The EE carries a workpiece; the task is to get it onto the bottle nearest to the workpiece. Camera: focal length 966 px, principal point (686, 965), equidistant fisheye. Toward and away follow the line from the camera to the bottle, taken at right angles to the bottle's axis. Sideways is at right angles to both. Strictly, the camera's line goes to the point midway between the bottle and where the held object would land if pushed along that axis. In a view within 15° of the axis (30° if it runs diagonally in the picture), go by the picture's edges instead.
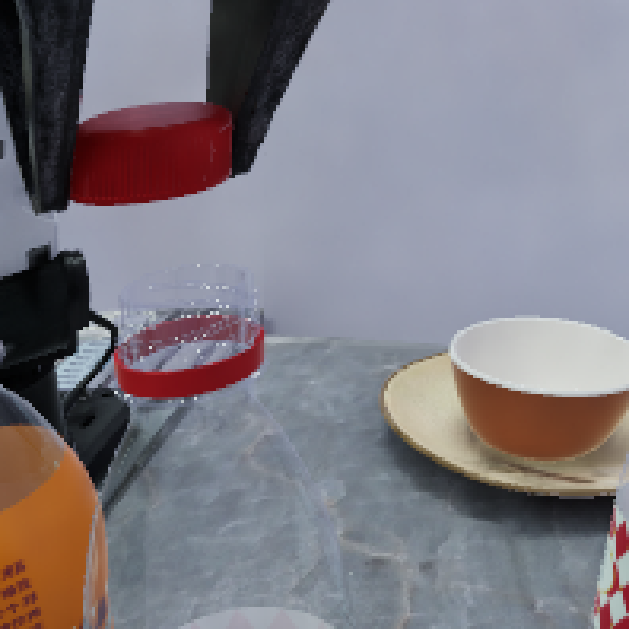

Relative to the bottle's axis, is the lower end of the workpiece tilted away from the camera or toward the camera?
away
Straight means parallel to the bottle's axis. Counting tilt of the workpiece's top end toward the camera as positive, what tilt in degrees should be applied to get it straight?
-3°
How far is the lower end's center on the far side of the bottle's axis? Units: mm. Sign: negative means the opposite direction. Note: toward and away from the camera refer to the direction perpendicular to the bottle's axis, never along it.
6
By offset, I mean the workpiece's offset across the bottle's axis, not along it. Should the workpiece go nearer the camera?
Yes
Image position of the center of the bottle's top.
(185, 282)
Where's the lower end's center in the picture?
(148, 182)
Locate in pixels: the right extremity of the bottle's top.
(253, 272)
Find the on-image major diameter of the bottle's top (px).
136 px
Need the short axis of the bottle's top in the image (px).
39 px
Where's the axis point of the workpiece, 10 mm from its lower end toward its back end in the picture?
(149, 129)
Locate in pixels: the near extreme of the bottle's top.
(187, 303)
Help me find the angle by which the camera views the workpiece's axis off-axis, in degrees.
75°
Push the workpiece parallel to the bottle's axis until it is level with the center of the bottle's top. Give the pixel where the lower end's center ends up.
(152, 279)
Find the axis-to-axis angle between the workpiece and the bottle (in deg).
4°
